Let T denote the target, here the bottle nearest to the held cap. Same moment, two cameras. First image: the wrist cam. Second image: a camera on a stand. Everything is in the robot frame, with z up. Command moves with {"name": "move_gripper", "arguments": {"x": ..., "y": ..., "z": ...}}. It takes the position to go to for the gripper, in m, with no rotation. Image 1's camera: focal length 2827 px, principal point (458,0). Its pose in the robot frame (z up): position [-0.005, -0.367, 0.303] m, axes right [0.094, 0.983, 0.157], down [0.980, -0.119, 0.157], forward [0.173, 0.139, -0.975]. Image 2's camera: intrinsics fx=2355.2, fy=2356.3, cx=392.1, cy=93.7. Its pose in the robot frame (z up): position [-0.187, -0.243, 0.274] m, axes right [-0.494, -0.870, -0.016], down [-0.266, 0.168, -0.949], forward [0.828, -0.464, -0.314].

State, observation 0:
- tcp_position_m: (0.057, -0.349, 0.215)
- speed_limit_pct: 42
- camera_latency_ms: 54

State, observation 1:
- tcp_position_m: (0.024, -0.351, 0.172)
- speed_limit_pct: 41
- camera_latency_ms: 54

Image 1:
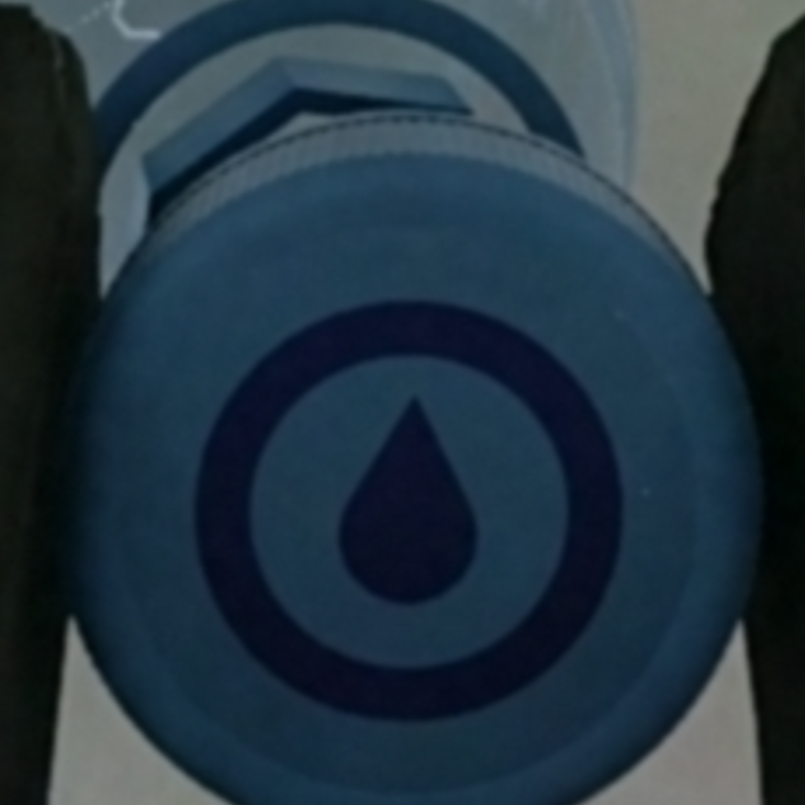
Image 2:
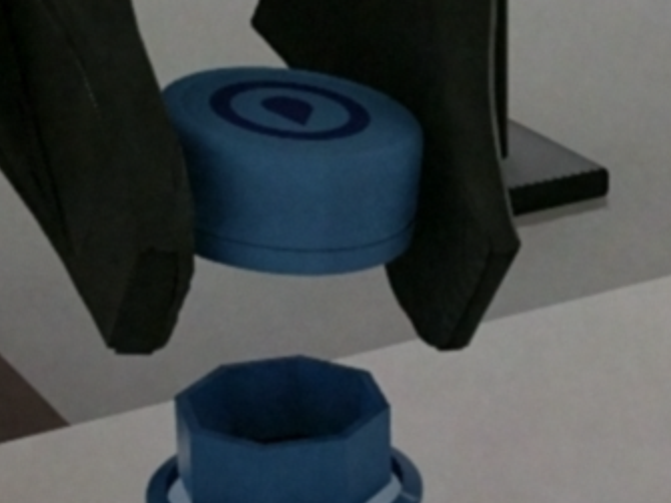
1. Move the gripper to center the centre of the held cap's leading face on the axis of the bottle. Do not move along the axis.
{"name": "move_gripper", "arguments": {"x": 0.024, "y": -0.351, "z": 0.172}}
